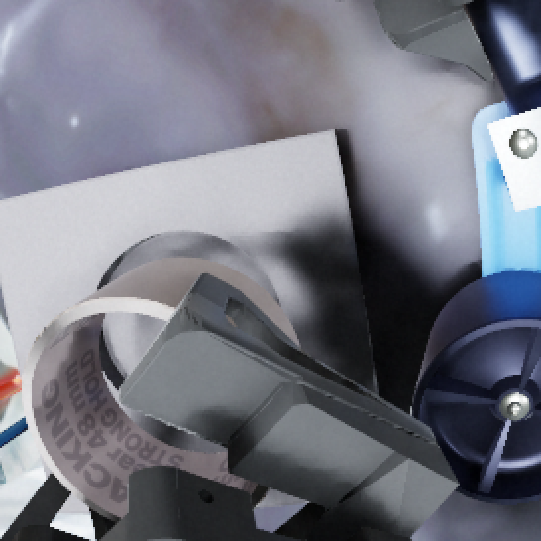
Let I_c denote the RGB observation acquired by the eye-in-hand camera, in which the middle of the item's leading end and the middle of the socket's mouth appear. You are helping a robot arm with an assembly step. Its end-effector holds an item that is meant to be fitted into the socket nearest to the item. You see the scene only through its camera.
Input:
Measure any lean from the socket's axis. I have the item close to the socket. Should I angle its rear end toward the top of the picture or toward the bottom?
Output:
Top
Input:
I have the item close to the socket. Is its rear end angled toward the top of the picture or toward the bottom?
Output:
Bottom
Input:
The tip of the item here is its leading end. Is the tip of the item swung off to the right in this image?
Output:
Yes.
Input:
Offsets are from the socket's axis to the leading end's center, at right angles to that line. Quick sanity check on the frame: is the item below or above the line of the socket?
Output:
Below
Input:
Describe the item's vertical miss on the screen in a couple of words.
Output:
Too far down
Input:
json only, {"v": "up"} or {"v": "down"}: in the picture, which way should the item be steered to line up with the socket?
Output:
{"v": "up"}
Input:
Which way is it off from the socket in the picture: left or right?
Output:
Right
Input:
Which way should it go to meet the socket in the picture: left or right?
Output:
Left
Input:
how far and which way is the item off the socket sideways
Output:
9 mm right
